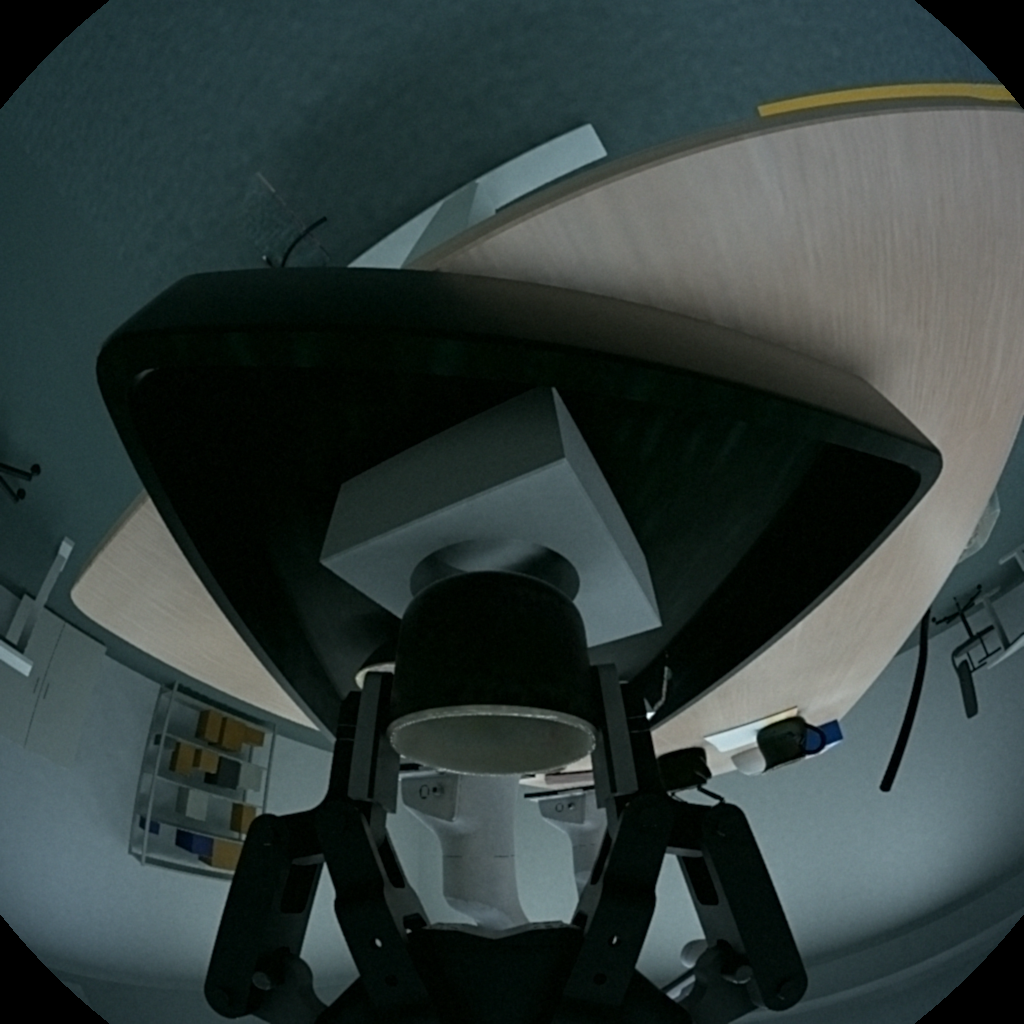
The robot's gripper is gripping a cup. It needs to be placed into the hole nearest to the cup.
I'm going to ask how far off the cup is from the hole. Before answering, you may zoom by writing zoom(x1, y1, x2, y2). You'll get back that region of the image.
zoom(300, 390, 670, 760)
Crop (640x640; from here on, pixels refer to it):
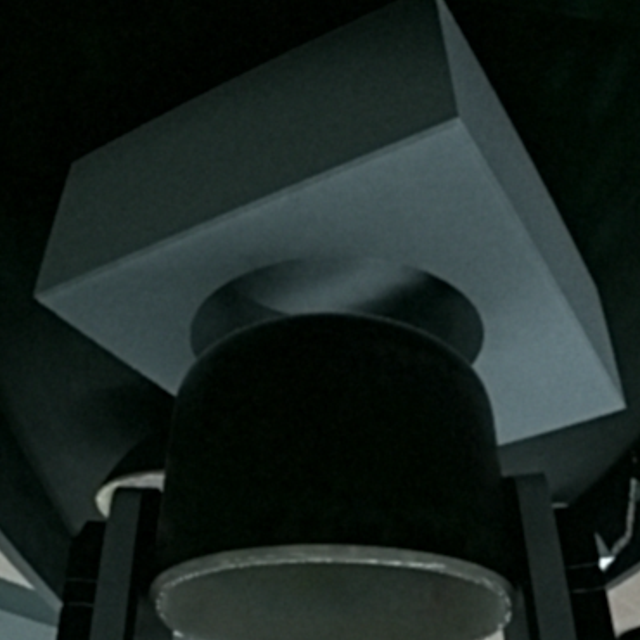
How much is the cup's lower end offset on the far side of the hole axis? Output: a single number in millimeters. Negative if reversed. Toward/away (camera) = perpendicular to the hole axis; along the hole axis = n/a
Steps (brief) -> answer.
Leading end at (333, 395), hole at (337, 348)
Gap along the axis ≈ 12.2 mm
Pushed straight in, it lands at (332, 340)
Its miss has a component of 7.9 px toward the camera
Scale that way ≈ 2.72 px/mm
Offset = 7.9 / 2.72 = 2.9 mm
=> -2.9
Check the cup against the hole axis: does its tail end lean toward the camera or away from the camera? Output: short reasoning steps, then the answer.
If it were straight, the cup would be seen about 62° from end-on
It's seen about 56° from end-on
Its tail end leans 62 - 56 = 6° toward the camera, so its leading end points away from the camera
=> Toward
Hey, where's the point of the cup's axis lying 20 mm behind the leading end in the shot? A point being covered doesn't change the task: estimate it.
(332, 491)
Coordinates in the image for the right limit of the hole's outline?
(484, 344)
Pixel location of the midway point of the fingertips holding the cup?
(330, 524)
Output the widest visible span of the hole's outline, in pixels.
294
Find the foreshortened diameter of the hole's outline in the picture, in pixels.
159
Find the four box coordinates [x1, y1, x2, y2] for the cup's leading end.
[195, 305, 472, 463]
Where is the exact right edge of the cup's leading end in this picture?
(472, 394)
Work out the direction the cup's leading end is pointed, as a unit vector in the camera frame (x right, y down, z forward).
[-0.01, -0.67, 0.74]
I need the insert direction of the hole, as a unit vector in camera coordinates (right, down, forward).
[-0.04, -0.74, 0.67]
